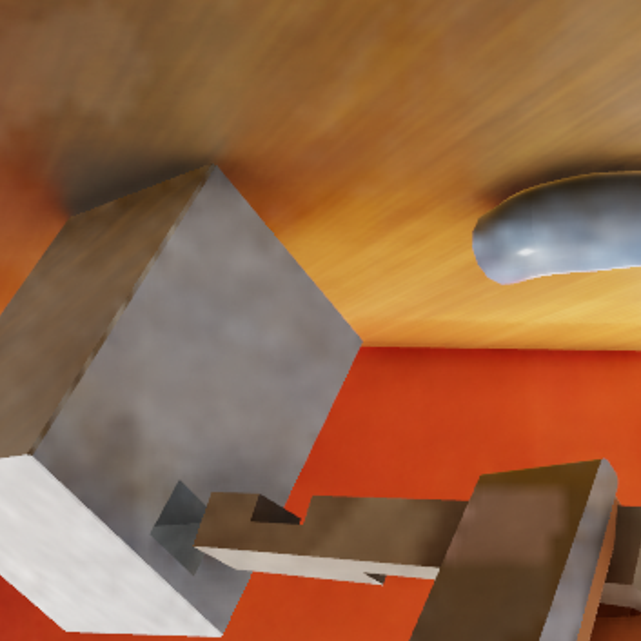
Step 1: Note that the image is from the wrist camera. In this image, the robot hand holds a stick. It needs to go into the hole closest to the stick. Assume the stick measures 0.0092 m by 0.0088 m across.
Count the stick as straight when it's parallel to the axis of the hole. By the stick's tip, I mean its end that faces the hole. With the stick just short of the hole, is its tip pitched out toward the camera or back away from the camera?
Back away from the camera
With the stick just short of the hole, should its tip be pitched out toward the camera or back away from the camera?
Out toward the camera
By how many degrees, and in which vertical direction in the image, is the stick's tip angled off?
5° up
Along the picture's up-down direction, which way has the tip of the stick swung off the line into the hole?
Upward
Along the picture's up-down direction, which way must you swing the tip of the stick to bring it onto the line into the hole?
Downward
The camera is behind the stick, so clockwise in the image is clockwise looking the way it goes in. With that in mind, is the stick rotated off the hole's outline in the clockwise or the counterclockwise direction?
It's rotated off in the counterclockwise direction.
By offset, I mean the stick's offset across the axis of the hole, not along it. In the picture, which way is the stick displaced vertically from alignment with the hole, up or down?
Down
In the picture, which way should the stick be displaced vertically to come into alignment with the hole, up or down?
Up
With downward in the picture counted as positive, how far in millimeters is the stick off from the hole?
+0.8 mm
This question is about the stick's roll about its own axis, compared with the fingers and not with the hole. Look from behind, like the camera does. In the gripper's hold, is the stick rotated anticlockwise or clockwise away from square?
It's rotated anticlockwise by 17 degrees.
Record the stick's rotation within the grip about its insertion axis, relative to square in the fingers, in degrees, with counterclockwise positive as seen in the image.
+17°
